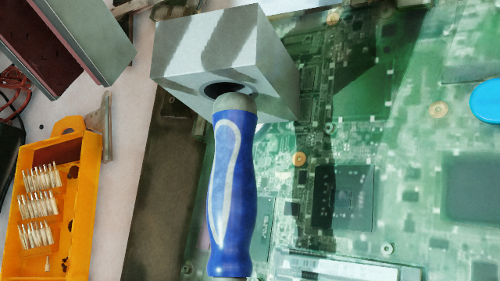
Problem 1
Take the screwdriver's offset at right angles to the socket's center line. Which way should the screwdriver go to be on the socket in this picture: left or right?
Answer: left
